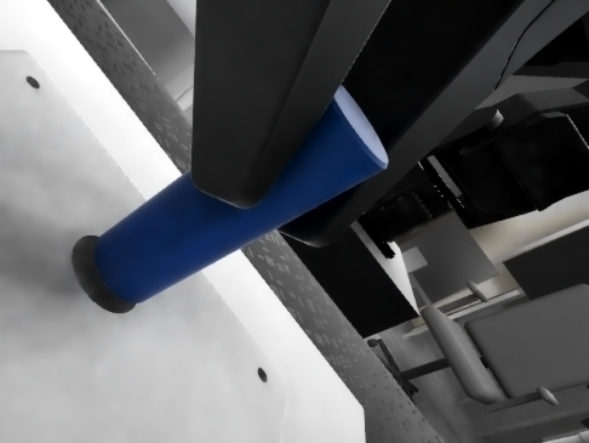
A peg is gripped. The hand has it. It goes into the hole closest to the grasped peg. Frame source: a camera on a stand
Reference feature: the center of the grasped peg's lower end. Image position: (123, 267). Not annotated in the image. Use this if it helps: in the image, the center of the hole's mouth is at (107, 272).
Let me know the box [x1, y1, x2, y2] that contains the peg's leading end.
[92, 232, 152, 304]
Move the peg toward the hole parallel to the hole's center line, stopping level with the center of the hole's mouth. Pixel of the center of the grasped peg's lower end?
(118, 271)
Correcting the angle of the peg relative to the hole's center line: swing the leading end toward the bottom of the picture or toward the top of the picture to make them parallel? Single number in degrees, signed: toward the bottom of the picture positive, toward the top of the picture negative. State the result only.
+2
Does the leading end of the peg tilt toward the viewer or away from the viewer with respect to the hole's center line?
away
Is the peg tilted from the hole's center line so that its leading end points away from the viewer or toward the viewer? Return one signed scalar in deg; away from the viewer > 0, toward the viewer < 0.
+5
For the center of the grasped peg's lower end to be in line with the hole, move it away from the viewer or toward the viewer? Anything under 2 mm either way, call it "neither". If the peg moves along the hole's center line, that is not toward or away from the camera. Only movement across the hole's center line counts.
toward
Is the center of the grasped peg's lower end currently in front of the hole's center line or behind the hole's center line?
behind
